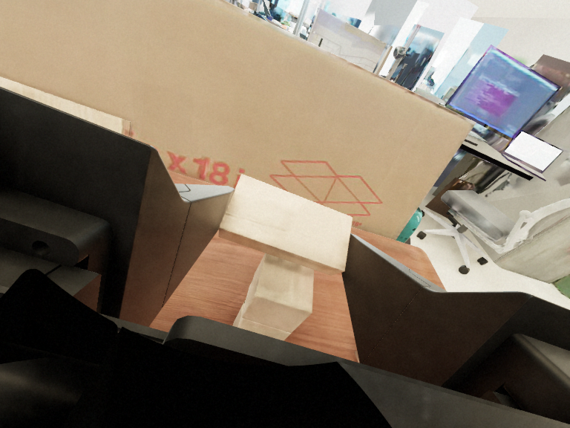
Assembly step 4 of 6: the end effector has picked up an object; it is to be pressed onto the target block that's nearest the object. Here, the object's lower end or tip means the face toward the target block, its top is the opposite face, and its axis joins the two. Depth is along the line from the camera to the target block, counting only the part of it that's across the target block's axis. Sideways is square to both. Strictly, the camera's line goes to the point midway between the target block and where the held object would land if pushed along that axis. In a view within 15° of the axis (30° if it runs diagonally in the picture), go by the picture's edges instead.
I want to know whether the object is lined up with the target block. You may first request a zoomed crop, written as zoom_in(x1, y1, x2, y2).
zoom_in(200, 150, 400, 350)
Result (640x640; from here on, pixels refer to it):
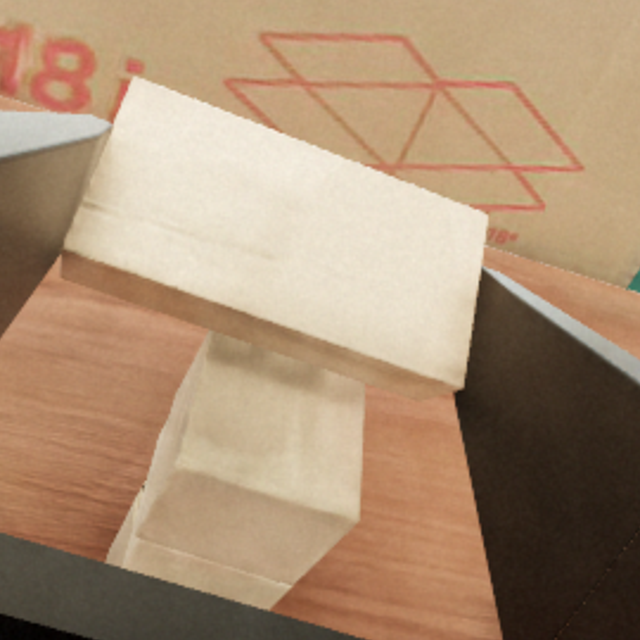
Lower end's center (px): (270, 259)
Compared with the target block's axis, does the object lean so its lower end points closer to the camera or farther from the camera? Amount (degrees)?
23 deg farther
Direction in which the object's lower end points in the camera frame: [-0.28, 0.36, 0.89]
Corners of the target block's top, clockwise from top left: (212, 312), (367, 365), (363, 523), (175, 465)
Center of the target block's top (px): (282, 410)
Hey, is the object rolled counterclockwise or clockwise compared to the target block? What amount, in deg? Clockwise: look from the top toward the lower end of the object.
0 deg
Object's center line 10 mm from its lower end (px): (288, 239)
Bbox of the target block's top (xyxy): [175, 312, 367, 523]
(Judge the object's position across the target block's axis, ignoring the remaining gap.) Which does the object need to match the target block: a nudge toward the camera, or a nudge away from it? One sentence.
It needs a nudge toward the camera.
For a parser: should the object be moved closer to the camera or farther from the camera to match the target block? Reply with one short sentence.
It should be moved closer to the camera.
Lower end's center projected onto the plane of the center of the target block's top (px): (237, 319)
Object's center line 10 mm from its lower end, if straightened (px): (292, 217)
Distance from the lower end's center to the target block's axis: 18 mm
